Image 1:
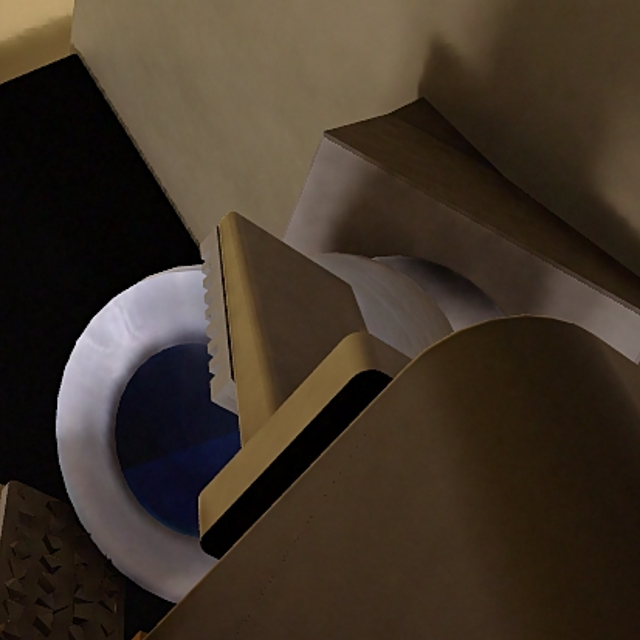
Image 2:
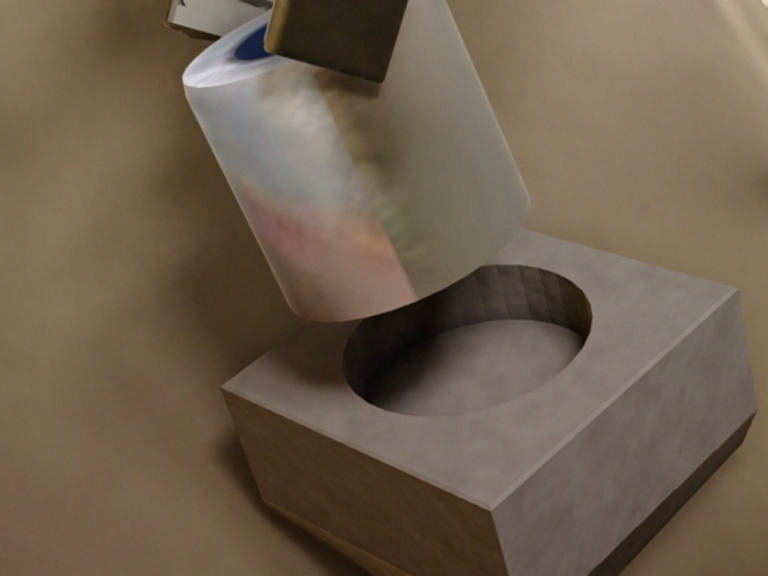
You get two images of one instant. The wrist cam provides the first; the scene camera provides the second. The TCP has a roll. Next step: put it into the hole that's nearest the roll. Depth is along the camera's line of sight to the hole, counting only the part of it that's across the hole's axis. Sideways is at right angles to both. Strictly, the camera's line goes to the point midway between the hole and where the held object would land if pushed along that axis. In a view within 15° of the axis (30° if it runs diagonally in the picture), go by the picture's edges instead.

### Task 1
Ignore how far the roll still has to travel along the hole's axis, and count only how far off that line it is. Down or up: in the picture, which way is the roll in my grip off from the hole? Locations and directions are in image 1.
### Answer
up

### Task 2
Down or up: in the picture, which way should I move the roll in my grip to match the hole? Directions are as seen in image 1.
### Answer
down

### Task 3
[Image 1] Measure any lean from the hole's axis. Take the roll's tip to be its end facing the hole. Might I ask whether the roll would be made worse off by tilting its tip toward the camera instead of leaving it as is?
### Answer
No

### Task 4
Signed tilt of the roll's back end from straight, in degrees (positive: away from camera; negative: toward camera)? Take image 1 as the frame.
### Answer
-10°

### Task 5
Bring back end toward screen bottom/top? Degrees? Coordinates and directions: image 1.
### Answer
Toward screen bottom, 6°

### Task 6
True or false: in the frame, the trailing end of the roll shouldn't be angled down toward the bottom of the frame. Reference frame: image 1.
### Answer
False

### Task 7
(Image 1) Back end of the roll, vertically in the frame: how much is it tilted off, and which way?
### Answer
6°, up
